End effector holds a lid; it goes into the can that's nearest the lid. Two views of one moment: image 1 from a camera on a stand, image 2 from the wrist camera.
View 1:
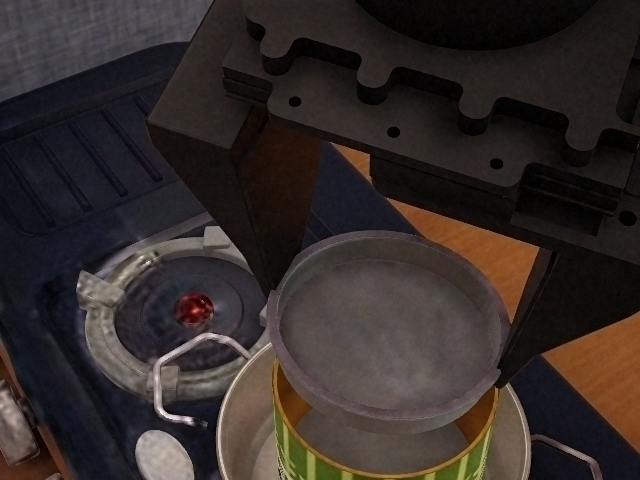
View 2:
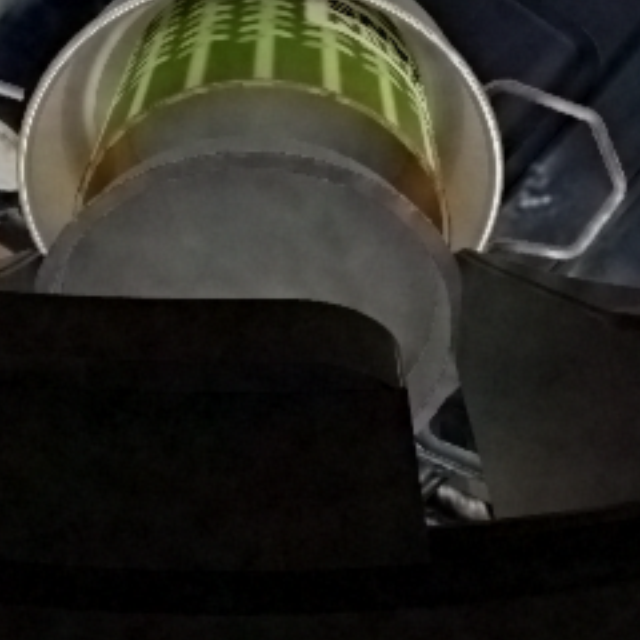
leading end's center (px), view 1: (384, 342)
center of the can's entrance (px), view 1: (385, 378)
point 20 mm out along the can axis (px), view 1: (389, 334)
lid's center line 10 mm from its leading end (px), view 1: (389, 318)
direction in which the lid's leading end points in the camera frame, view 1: [-0.08, 0.70, 0.71]
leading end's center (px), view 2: (249, 303)
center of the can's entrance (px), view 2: (260, 246)
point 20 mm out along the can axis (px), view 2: (256, 319)
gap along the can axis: 15.8 mm
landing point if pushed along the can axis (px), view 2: (253, 247)
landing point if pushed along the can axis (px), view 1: (381, 377)

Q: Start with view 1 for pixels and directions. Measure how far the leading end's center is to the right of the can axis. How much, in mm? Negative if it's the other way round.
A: -1.1

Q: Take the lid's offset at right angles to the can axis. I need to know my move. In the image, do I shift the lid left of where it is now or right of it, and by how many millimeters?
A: Right of it, 1.1 mm

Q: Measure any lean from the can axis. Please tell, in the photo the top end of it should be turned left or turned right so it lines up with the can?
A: left

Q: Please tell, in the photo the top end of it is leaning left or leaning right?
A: right

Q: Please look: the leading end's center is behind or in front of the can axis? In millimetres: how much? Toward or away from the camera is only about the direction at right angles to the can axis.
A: 0.2 mm behind

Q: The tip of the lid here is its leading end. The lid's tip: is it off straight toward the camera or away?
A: Toward, by 2°.

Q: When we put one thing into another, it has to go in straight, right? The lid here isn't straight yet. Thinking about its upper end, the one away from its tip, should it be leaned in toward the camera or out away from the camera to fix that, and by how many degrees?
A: In toward the camera, 2 degrees.

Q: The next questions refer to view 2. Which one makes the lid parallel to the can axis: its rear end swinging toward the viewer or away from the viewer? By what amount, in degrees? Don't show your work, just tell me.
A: 4° away

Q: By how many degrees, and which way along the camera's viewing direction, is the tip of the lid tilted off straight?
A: 4° away from the camera
